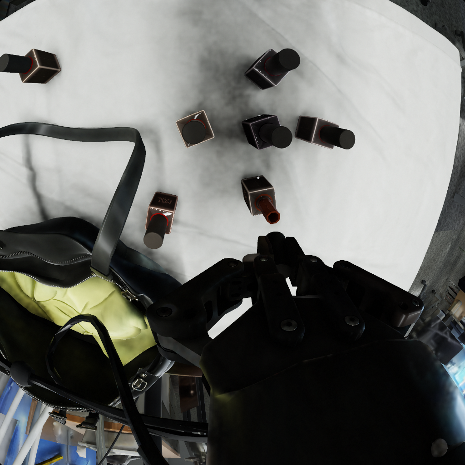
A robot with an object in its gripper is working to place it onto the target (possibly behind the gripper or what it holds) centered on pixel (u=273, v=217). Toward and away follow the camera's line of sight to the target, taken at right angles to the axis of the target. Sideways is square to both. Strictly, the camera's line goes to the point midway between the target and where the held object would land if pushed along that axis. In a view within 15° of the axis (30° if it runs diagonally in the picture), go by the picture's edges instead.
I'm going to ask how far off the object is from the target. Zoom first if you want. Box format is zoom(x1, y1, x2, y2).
zoom(220, 190, 330, 300)
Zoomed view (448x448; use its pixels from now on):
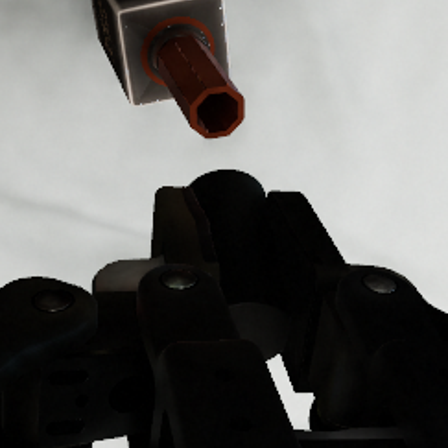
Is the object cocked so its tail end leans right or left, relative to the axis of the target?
Left
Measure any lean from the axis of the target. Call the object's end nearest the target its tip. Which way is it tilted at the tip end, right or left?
right
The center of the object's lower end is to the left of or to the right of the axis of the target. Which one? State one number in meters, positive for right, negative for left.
-0.0083
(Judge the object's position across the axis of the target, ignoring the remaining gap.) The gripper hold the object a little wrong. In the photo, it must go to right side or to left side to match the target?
Right side
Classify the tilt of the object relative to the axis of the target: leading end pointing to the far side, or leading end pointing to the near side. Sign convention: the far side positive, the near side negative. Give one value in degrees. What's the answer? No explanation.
-2
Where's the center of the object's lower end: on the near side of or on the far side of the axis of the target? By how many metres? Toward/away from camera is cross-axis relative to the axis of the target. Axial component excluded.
0.0056 m to the far side
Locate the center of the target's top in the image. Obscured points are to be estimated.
[217, 113]
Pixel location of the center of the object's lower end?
[223, 202]
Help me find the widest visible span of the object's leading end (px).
86
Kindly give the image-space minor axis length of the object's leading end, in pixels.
65
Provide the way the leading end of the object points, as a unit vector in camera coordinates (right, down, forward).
[0.04, -0.62, 0.78]
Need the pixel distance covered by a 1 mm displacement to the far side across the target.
4.1
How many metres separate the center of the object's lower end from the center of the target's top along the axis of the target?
0.0200 m
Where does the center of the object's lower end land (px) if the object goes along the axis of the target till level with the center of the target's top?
[195, 152]
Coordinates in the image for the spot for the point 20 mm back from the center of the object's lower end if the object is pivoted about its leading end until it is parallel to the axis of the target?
[255, 262]
